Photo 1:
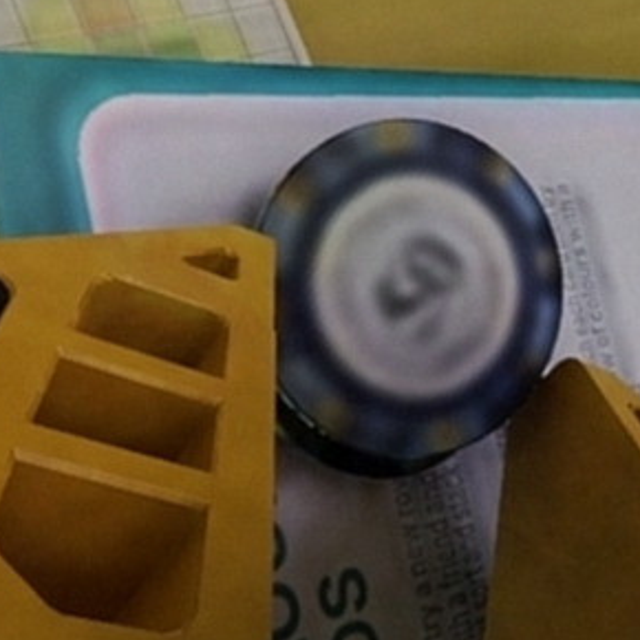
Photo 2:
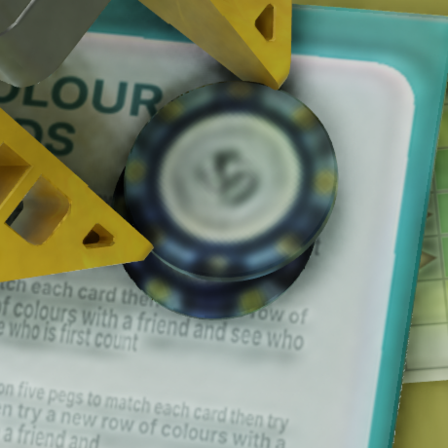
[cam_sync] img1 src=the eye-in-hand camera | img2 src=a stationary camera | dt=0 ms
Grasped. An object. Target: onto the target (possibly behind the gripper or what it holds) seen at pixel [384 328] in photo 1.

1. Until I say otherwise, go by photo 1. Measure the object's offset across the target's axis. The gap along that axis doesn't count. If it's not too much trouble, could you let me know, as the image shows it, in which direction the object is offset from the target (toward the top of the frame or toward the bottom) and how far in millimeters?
Toward the top of the frame, 3.6 mm

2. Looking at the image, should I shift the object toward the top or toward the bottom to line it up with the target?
Shift it toward the bottom of the image.

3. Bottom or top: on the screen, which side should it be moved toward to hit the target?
bottom

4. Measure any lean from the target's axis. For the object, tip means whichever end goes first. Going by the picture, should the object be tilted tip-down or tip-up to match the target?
tip-down

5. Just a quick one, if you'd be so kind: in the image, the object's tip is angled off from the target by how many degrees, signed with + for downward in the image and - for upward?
-7°

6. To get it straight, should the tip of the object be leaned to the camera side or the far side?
Lean it 12° to the camera side.

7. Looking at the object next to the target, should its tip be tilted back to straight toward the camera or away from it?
Its tip should be tilted back toward the camera.

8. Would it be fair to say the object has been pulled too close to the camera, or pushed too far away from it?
pulled

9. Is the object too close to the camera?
Yes.
